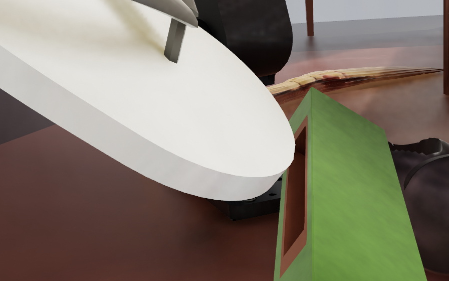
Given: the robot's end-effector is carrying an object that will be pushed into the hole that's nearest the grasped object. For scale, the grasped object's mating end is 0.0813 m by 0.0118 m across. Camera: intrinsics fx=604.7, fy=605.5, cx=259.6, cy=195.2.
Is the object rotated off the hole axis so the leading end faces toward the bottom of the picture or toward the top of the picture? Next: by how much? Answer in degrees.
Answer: 3° down

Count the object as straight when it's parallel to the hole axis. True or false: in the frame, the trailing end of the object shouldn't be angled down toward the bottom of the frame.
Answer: False

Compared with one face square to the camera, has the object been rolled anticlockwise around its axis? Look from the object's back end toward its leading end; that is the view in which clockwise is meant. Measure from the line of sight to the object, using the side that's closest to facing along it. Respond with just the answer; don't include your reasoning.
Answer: No

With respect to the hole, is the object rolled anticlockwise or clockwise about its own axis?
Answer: Clockwise

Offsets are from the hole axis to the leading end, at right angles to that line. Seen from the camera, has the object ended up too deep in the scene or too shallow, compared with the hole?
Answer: Too deep

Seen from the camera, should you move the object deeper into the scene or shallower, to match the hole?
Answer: Shallower

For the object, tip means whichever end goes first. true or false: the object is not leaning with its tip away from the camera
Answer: false

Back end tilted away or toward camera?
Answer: toward
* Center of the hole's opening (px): (295, 181)
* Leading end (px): (286, 160)
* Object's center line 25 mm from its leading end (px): (230, 124)
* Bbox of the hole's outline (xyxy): [282, 124, 305, 257]
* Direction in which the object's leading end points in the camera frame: [0.82, 0.51, 0.24]
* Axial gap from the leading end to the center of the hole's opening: 5 mm
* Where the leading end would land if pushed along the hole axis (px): (297, 167)
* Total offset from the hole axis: 10 mm
